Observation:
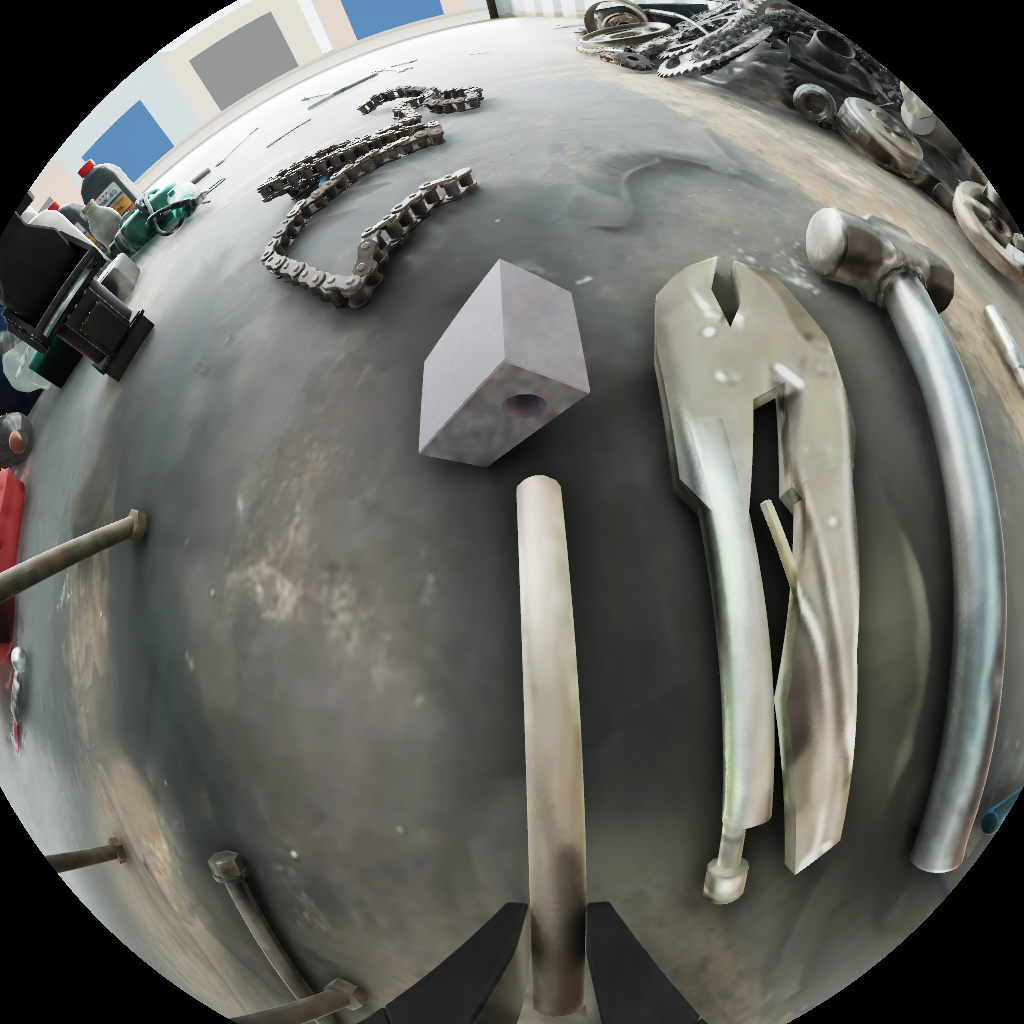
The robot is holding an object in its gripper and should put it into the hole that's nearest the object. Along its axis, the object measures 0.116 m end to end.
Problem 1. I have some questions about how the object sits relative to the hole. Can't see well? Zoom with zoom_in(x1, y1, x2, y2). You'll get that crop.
zoom_in(380, 310, 680, 610)
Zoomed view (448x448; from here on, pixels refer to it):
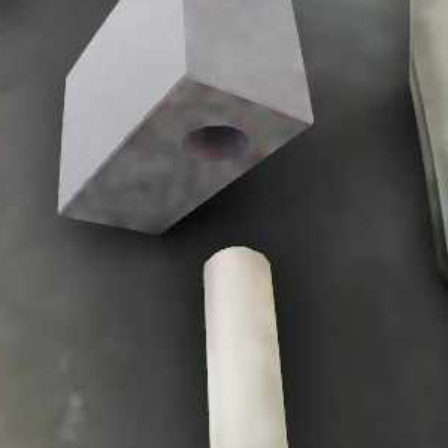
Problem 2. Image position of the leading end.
(236, 261)
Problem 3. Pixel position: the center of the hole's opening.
(215, 144)
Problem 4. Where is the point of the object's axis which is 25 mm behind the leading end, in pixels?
(246, 417)
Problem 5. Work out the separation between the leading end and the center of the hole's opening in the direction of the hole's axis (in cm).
1.9 cm
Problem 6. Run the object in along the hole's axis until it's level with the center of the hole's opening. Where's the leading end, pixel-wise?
(227, 151)
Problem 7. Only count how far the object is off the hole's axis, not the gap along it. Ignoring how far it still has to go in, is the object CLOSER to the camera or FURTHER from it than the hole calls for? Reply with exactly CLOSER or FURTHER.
FURTHER
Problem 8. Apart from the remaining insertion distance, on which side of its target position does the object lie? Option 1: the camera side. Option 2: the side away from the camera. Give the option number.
2
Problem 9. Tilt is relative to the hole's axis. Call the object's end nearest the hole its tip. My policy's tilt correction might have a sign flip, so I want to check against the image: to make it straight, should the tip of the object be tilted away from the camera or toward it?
The tip should be tilted toward the camera.
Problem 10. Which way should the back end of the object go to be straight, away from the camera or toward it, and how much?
Away from the camera, 13 degrees.
